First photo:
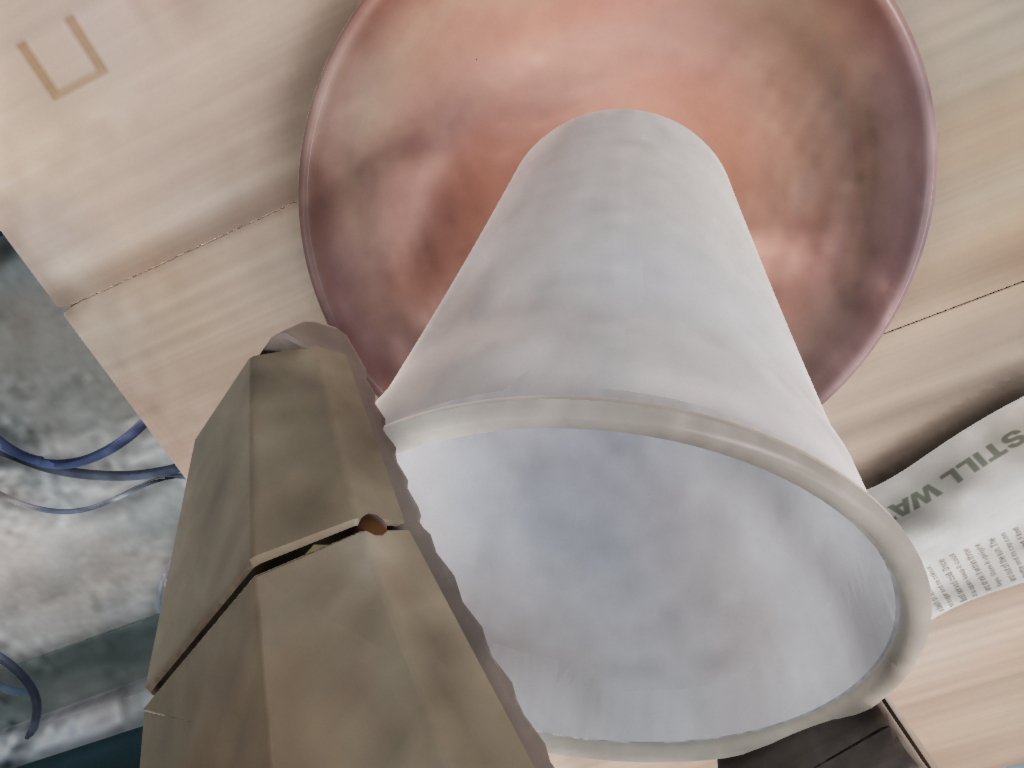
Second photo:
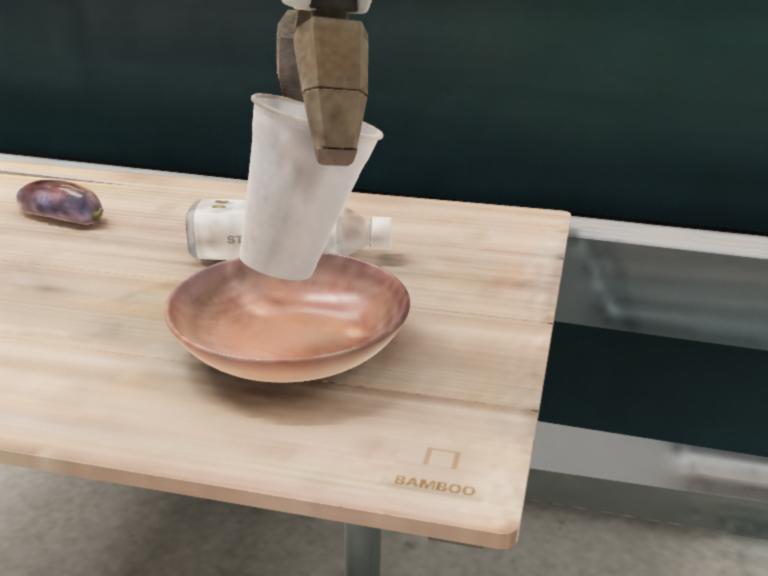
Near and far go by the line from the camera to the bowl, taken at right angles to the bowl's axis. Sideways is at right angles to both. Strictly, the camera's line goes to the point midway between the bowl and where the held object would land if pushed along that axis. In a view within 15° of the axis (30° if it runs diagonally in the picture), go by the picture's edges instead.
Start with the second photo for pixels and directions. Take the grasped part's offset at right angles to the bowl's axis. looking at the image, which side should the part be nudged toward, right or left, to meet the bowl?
right
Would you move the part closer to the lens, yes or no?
No
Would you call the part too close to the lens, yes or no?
Yes
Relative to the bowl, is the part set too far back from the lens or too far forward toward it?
Too far forward toward the lens, 16.2 mm.
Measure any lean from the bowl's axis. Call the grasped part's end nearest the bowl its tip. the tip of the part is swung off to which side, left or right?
left
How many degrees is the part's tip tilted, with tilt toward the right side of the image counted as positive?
-17°
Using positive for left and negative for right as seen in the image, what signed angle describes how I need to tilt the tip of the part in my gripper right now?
-17°
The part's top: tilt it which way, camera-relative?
Toward the camera.
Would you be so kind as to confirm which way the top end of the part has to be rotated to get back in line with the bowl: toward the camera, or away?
Toward
